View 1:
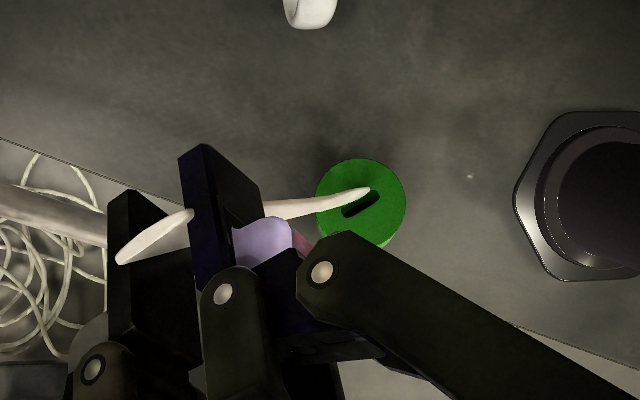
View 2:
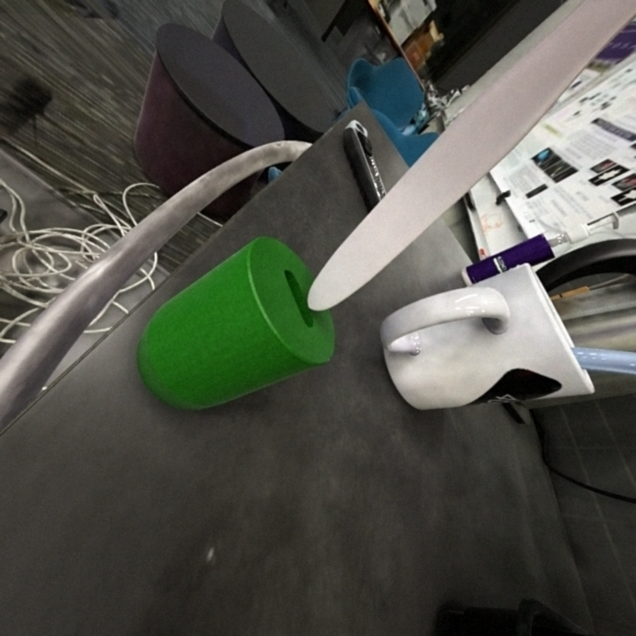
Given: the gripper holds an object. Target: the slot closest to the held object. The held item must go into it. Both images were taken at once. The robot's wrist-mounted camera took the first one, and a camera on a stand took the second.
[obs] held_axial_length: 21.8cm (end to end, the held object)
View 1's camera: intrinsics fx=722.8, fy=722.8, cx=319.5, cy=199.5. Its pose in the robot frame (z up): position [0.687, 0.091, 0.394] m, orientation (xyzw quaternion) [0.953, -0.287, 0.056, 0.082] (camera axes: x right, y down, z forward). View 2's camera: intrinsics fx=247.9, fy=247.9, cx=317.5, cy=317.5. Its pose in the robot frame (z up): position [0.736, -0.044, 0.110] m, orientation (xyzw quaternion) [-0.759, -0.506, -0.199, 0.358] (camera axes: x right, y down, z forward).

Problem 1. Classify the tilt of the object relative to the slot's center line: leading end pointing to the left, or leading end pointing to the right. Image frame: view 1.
Right
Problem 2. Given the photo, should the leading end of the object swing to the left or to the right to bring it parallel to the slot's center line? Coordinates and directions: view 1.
Left
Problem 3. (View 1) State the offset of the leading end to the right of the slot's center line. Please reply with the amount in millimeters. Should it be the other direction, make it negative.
1.8
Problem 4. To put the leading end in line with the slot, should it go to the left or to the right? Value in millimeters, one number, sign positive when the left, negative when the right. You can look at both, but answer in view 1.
1.8
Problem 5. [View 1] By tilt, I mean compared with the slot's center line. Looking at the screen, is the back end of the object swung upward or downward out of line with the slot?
downward
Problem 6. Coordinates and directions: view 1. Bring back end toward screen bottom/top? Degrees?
Toward screen top, 11°
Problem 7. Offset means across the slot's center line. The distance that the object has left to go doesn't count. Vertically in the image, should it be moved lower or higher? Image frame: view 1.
Lower
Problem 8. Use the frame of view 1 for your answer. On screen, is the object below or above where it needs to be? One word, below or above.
above
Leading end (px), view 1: [363, 193]
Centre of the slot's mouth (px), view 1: [359, 202]
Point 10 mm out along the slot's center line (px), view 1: [360, 199]
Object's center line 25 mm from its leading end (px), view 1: [352, 196]
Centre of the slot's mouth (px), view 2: [299, 298]
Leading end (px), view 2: [310, 307]
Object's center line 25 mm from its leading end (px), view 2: [366, 250]
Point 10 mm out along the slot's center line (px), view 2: [325, 284]
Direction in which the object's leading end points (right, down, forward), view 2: [-0.66, 0.64, 0.39]
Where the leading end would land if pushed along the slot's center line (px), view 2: [307, 308]
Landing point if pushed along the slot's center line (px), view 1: [363, 194]
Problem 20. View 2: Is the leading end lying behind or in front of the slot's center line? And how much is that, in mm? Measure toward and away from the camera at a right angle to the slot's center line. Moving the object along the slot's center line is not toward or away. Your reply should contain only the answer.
Behind, 1.9 mm
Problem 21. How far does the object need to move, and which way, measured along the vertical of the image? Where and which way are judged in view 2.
4.2 mm toward the top
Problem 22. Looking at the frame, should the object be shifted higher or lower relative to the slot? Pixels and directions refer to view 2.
Higher
